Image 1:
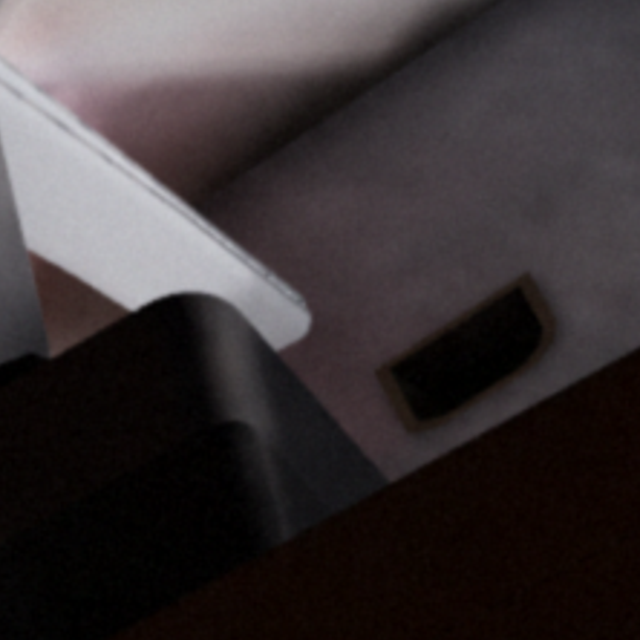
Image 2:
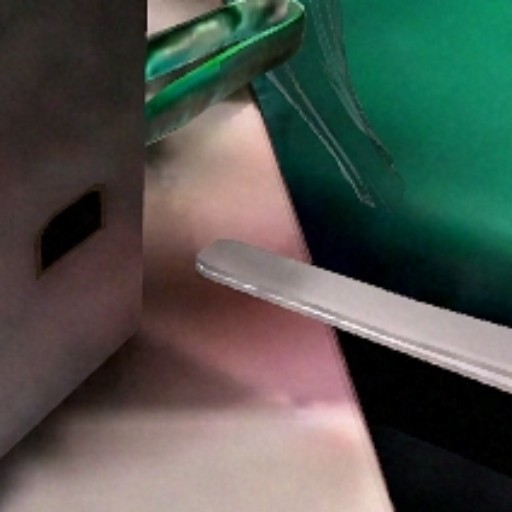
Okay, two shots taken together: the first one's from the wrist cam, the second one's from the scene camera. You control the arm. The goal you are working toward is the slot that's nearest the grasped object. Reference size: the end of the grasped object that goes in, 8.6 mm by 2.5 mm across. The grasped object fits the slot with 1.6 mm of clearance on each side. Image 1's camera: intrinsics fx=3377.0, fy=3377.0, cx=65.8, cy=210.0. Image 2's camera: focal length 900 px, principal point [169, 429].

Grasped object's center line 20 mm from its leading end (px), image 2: [362, 303]
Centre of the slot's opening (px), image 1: [470, 357]
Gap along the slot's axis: 12.8 mm
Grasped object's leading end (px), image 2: [208, 252]
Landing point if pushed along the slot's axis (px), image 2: [119, 221]
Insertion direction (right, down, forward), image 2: [-0.86, -0.38, 0.35]
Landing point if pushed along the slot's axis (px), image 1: [337, 384]
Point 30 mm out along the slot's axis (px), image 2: [307, 312]
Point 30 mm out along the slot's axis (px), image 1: [315, 241]
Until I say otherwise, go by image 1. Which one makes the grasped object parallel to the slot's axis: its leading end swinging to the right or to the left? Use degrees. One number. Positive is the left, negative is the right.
-1.0
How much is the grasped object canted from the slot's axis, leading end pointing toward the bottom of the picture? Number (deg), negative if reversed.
-1.3
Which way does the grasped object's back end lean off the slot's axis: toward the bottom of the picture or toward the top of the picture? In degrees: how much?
1.3 degrees down
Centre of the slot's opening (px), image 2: [71, 227]
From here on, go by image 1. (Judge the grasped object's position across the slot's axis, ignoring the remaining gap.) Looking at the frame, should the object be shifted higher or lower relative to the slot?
Higher
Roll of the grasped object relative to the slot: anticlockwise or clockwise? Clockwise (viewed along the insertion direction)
Clockwise
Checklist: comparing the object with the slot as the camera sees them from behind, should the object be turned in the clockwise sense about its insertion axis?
No
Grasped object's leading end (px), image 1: [271, 340]
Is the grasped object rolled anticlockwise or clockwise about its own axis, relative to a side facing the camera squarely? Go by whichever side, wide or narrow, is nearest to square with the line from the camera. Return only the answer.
Clockwise
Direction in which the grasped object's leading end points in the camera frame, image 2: [-0.85, -0.36, 0.38]
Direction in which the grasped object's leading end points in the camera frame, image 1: [0.44, 0.28, 0.85]
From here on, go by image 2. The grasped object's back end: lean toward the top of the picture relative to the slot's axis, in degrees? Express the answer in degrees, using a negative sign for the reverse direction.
1.1
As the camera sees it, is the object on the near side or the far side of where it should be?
the far side
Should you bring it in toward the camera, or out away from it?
In toward the camera
